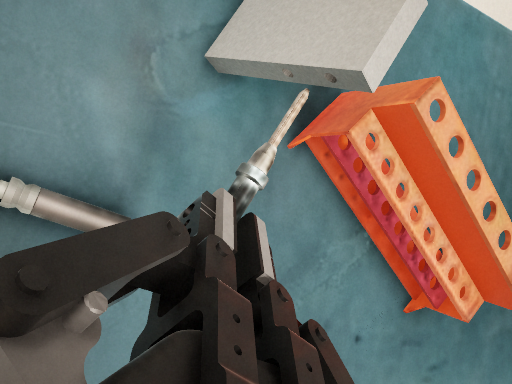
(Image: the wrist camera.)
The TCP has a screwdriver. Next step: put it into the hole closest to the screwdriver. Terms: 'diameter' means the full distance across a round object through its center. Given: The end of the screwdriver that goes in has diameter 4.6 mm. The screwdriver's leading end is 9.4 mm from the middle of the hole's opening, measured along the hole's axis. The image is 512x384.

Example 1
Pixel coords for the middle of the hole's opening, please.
(330, 77)
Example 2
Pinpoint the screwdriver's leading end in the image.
(307, 89)
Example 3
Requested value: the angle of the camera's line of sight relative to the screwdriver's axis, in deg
58
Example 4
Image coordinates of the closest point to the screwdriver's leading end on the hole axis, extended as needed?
(320, 93)
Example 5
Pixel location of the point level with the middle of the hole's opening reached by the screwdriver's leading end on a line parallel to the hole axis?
(317, 74)
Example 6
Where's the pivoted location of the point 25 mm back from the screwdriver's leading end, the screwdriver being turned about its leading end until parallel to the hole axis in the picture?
(279, 133)
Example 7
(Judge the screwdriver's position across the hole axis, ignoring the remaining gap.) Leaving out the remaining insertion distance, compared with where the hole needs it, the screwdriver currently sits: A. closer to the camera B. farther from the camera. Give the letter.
B
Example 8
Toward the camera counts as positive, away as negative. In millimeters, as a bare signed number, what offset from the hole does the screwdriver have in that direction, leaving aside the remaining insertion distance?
-4
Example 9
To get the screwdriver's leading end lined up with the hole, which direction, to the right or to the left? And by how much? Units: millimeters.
6 mm right
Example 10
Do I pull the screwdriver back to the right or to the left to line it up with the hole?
right
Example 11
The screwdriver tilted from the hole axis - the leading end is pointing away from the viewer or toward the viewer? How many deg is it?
7° away
